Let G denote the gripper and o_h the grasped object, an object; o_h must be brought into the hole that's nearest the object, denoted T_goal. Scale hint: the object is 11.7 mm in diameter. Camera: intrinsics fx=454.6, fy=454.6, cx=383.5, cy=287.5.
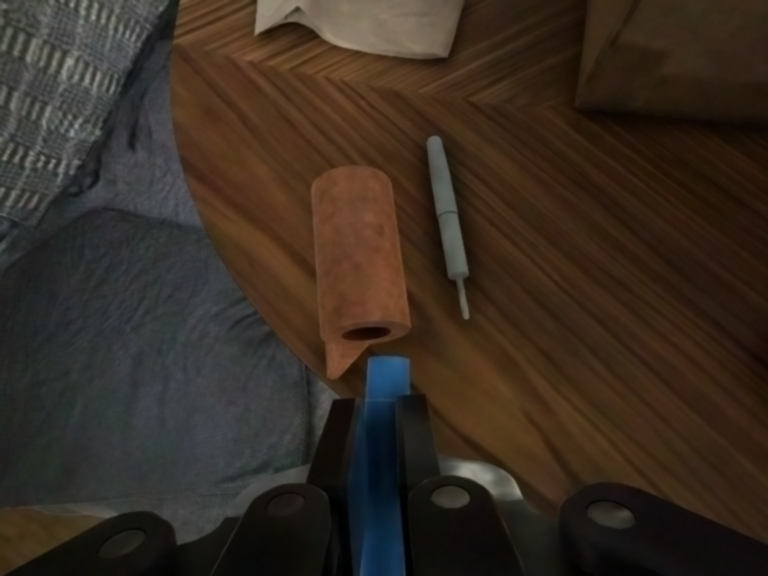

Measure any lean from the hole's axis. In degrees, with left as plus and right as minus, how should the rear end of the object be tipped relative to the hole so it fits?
-8°

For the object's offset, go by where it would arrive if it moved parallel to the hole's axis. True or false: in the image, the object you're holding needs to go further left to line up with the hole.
True

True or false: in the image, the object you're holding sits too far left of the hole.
False

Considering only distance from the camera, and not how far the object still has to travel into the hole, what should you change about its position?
Move it farther from the camera

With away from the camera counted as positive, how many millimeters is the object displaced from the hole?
-3.0 mm

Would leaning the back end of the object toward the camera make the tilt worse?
No

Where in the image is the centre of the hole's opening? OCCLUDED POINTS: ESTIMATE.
(366, 334)

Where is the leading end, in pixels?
(388, 358)

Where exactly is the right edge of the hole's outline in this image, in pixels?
(391, 331)

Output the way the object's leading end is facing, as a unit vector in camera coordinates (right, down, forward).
[0.03, -0.96, 0.28]

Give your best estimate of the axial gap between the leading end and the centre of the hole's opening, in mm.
7.8 mm

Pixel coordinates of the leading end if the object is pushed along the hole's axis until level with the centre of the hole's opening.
(385, 329)

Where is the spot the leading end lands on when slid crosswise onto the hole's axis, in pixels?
(369, 363)

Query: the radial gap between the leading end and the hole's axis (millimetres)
5.9 mm
